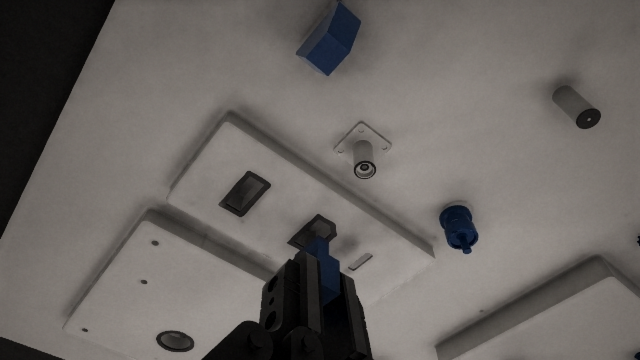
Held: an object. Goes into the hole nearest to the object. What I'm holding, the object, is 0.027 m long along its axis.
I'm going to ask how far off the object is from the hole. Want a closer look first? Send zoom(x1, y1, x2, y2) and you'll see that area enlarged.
zoom(250, 190, 350, 290)
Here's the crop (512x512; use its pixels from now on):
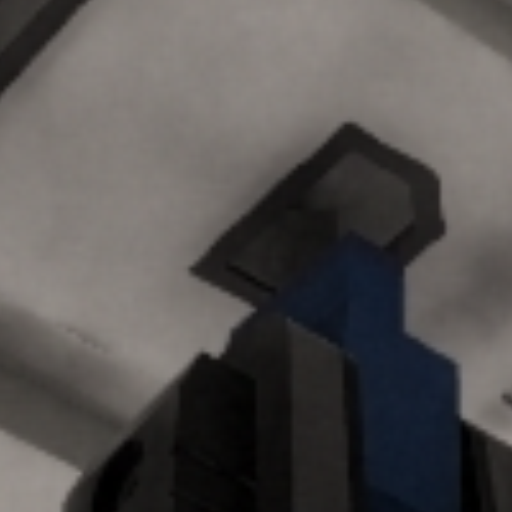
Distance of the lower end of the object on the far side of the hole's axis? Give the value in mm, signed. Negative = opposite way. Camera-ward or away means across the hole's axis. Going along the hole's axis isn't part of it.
-0.2
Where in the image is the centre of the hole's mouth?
(329, 237)
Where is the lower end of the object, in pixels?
(323, 302)
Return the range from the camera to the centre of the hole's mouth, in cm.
18.8 cm
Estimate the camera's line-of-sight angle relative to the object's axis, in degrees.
47.6 degrees
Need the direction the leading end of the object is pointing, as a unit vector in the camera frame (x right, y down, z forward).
[0.02, -0.62, 0.79]
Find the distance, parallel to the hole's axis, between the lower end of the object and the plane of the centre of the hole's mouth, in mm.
8.1 mm
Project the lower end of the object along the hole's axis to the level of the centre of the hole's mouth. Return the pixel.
(326, 235)
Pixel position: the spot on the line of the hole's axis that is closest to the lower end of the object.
(326, 304)
